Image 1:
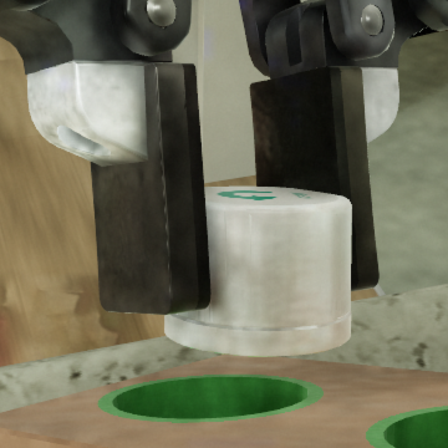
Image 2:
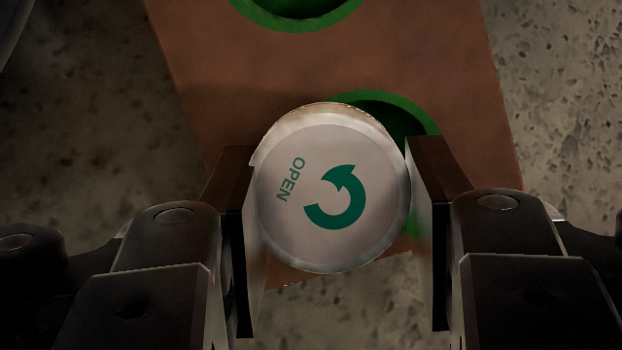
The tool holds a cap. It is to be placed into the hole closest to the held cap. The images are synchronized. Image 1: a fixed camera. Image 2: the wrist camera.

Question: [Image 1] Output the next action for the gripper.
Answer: Swing the cap's back end 4° left and 5° away from the camera, pivoting on its leading end. Move the cap 8.1 mm left and 3.4 mm toward the camera. Then slide it straight in.
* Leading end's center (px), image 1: (257, 332)
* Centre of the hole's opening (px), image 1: (210, 396)
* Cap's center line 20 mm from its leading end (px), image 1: (260, 213)
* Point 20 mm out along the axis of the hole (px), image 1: (205, 274)
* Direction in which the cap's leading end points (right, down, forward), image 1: [-0.02, 0.98, 0.18]
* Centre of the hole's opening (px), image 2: (365, 168)
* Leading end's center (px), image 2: (327, 172)
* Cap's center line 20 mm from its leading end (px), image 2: (325, 191)
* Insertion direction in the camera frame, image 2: [0.04, -0.28, 0.96]
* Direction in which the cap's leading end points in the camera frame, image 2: [0.04, -0.17, 0.98]
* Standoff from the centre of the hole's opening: 9.6 mm
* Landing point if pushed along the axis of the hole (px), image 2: (327, 160)
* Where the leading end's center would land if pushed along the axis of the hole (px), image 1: (259, 389)
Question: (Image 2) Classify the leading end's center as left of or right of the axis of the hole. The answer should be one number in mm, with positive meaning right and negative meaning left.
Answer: -8.5
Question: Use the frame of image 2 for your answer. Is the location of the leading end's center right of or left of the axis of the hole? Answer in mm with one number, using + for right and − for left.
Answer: -8.5
